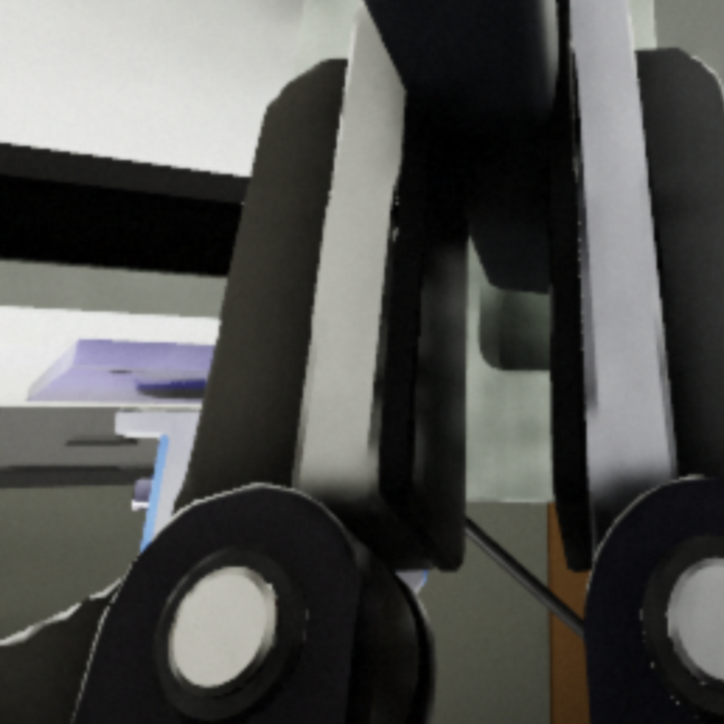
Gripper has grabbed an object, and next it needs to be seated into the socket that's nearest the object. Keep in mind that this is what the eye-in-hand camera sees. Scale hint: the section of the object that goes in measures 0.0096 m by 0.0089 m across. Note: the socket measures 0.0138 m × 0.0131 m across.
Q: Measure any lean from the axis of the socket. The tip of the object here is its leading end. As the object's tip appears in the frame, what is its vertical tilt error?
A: Tip tilted down

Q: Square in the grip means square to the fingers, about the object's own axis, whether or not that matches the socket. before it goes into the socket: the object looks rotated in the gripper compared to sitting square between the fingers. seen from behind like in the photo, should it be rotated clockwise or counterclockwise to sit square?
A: counterclockwise

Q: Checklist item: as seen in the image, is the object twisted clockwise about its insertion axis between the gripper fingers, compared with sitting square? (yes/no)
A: Yes

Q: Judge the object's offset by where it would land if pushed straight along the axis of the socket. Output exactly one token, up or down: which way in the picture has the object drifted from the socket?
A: up

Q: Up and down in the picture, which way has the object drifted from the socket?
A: Up

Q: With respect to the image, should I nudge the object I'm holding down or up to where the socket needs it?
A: down

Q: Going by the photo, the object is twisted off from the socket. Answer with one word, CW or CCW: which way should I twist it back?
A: CCW

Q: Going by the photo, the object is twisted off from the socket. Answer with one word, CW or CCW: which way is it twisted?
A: CW

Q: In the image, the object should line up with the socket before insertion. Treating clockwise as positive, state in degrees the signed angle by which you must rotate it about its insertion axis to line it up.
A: -5°
